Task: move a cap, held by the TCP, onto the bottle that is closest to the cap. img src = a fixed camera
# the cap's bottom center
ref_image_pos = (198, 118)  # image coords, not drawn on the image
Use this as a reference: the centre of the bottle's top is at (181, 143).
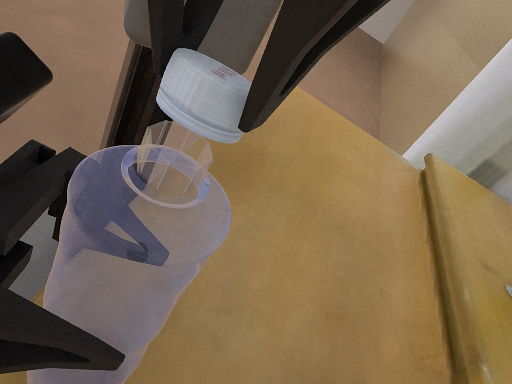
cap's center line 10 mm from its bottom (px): (211, 93)
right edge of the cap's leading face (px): (238, 139)
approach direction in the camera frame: [-0.46, 0.66, 0.59]
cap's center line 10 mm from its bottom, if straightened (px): (209, 95)
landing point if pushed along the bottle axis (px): (183, 152)
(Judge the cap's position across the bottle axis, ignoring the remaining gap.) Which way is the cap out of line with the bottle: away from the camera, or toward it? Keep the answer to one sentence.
It is out of line toward the camera.
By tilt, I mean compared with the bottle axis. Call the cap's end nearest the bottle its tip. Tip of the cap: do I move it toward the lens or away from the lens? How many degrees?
Away from the lens, 14°
